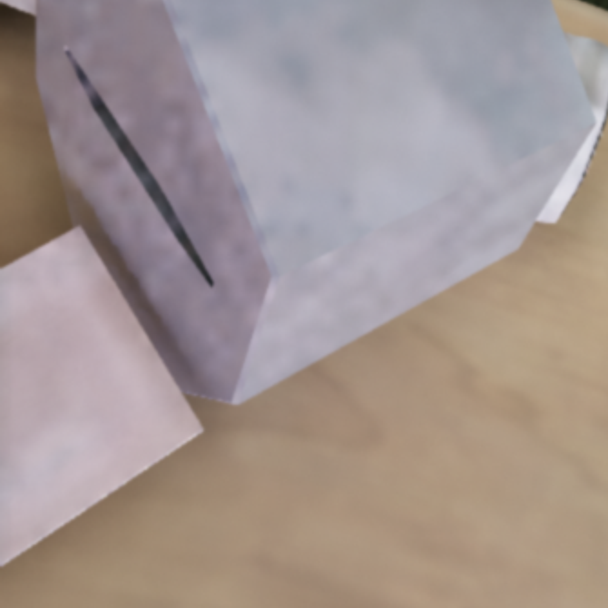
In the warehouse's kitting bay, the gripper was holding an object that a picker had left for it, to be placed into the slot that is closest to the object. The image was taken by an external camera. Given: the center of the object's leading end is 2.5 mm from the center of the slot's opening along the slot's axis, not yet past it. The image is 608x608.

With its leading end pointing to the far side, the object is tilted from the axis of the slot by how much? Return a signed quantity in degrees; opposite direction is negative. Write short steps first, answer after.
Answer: If it were straight, the object would be seen about 76° from end-on
It's seen about 90° from end-on
Its tail end leans 90 - 76 = 14° to the far side, so its leading end points to the near side
So: -14
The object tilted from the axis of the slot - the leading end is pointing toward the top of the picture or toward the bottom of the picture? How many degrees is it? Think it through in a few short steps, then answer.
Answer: Leading end at [139, 323]
10 mm back along its center line: [67, 367]
If it were straight, that would be at [64, 359]
The difference has a component of 9.9 px toward the bottom of the picture
At about 7.66 px/mm, that's 9.9 / 7.66 = 1.3 mm
Its tail end leans asin(1.3 / 10) = 7° that way, so its leading end points toward the top of the picture
So: Up, 7 deg
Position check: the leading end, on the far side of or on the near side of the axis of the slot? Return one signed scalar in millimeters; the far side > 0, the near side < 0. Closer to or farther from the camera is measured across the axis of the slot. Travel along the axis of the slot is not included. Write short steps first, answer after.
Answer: Leading end at [139, 323], slot at [135, 160]
Gap along the axis ≈ 2.5 mm
Pushed straight in, it lands at [157, 315]
Its miss has a component of 39.0 px to the far side
Scale that way ≈ 2.26 px/mm
Offset = 39.0 / 2.26 = 17.3 mm
So: 17.3
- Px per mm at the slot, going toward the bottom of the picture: 8.0
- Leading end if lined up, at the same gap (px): [114, 168]
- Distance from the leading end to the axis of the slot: 26.2 mm
